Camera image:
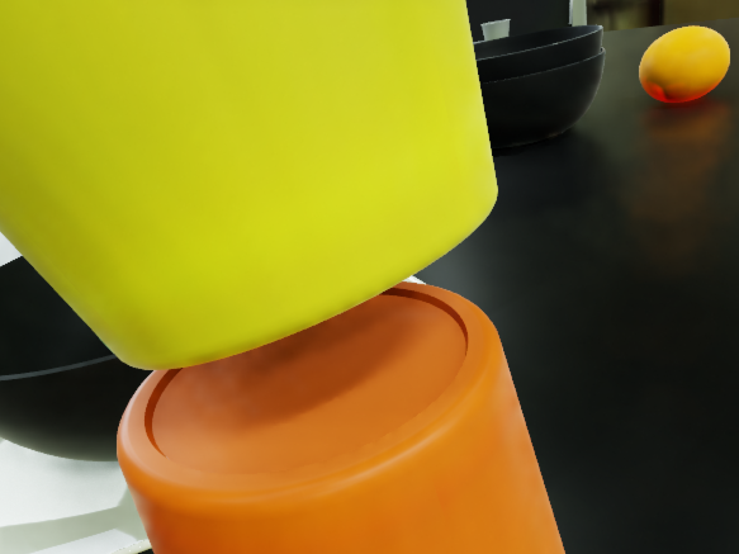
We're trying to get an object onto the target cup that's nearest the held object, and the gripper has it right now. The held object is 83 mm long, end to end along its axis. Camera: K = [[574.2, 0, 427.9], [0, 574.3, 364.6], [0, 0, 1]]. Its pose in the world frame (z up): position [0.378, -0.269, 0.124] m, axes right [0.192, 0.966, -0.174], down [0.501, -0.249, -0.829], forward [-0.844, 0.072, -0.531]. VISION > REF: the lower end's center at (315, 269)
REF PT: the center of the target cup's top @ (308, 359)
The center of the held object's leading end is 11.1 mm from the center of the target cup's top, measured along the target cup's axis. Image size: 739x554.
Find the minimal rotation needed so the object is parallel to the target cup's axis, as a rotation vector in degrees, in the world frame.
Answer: [-10, 8, 0]
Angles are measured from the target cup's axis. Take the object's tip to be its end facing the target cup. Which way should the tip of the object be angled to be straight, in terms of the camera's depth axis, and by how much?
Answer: Away from the camera, 9°
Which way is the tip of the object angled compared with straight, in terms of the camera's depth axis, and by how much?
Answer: Toward the camera, 9°
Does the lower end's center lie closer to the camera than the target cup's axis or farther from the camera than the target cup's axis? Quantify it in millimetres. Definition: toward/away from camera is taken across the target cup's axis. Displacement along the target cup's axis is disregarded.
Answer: 4.4 mm farther
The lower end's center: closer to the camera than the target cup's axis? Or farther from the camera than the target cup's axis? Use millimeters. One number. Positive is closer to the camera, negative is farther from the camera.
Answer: -4.4
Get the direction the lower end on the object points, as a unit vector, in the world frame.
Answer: [0.14, 0.17, -0.98]
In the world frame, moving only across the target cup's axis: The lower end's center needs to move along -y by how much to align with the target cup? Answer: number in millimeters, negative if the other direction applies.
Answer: 4.2
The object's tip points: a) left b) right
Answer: b
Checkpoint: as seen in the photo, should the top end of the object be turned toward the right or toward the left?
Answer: right
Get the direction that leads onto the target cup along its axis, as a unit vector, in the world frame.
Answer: [0.00, 0.00, -1.00]
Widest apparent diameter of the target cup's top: 401 px
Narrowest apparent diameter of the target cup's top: 193 px
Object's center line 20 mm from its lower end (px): (246, 127)
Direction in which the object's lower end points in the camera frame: [0.36, 0.84, 0.41]
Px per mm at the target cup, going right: 7.1
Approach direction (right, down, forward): [0.17, 0.83, 0.53]
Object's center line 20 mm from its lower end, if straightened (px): (270, 120)
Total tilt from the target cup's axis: 13°
